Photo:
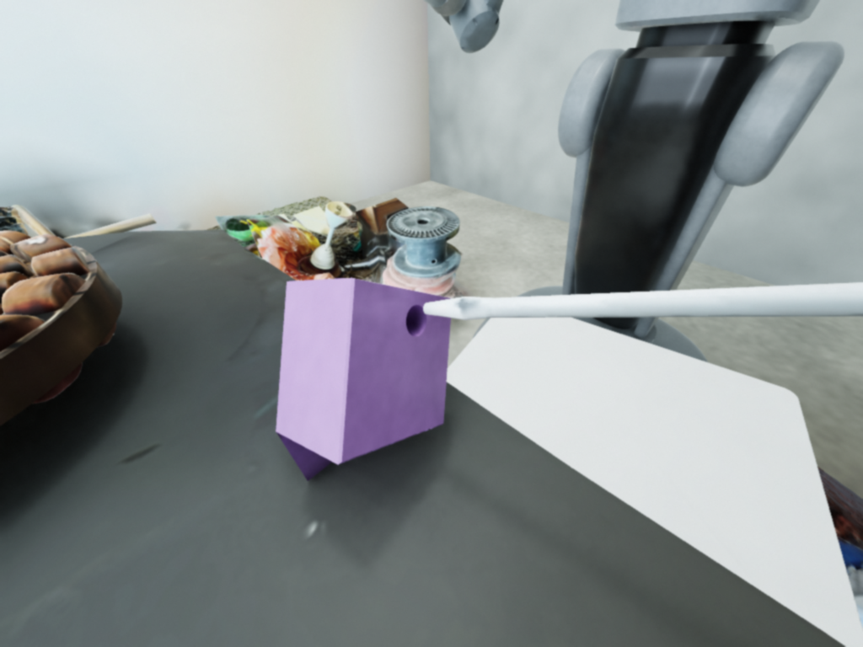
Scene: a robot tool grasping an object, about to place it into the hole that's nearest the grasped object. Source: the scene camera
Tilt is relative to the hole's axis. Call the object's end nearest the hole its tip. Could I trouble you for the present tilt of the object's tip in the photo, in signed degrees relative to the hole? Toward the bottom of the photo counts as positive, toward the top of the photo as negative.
+3°
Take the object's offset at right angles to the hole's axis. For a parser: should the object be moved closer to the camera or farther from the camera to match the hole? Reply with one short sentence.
It should be moved farther from the camera.
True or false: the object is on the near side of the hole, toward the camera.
True
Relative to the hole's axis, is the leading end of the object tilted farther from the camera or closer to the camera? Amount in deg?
2° closer
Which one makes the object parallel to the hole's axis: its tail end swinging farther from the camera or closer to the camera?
closer
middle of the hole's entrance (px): x=416, y=320
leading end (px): x=426, y=308
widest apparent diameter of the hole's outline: 32 px
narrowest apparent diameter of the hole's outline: 20 px
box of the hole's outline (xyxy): [406, 304, 426, 336]
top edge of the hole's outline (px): x=417, y=304
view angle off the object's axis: 54°
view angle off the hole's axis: 50°
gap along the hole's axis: 4.1 mm
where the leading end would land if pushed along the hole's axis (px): x=414, y=308
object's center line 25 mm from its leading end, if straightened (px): x=520, y=311
